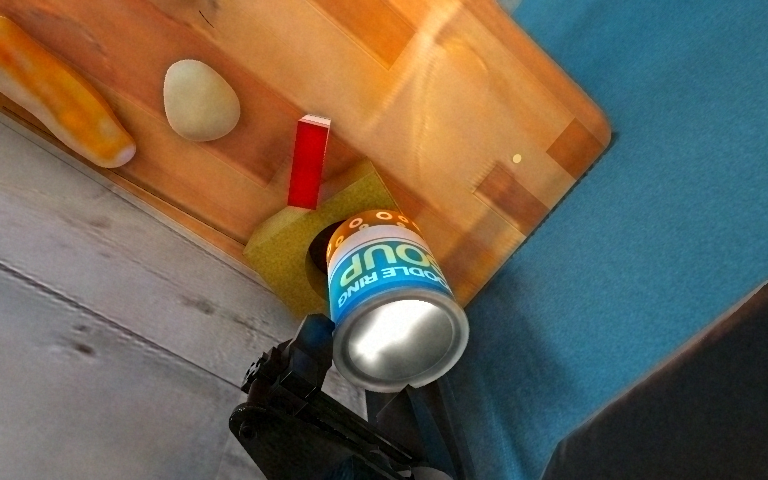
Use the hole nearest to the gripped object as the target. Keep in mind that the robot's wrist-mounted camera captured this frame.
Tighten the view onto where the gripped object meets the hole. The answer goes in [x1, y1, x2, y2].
[250, 100, 510, 360]
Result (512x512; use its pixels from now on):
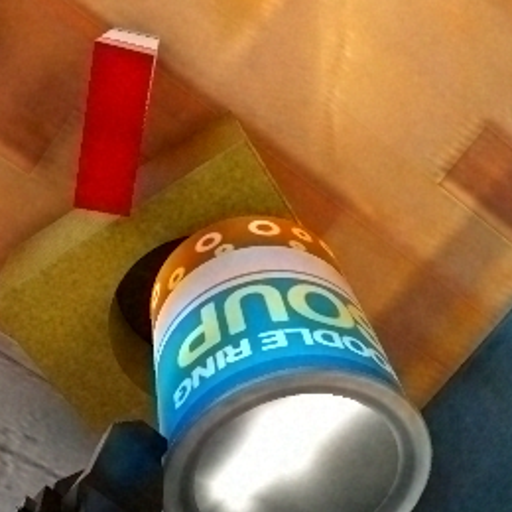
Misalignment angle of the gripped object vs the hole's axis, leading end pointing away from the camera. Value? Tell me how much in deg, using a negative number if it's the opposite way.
-8.9
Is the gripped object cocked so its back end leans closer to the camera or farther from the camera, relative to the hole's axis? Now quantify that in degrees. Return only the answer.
farther, 8.9°
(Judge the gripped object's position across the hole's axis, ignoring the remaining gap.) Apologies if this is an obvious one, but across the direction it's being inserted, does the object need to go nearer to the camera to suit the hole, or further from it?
further
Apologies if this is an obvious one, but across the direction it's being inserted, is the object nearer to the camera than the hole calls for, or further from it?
nearer
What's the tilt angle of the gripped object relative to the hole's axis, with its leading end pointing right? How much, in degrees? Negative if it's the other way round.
-0.9
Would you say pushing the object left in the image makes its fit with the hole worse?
No
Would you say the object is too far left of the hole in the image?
No
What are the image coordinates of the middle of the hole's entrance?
x=206, y=325
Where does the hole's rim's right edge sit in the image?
x=300, y=306
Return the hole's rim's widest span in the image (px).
194 px
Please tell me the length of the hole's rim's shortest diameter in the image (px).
174 px
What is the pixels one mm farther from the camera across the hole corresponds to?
2.7
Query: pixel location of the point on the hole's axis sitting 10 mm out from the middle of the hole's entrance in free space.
x=208, y=338
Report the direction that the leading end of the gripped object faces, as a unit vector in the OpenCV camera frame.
[-0.16, -0.49, 0.85]
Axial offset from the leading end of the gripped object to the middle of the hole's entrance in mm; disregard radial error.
8 mm
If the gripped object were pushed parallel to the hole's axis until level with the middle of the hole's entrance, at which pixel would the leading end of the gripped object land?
x=246, y=294
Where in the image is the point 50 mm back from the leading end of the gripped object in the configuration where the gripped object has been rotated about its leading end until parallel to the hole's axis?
x=269, y=377
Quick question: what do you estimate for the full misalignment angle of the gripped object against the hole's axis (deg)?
9.0°
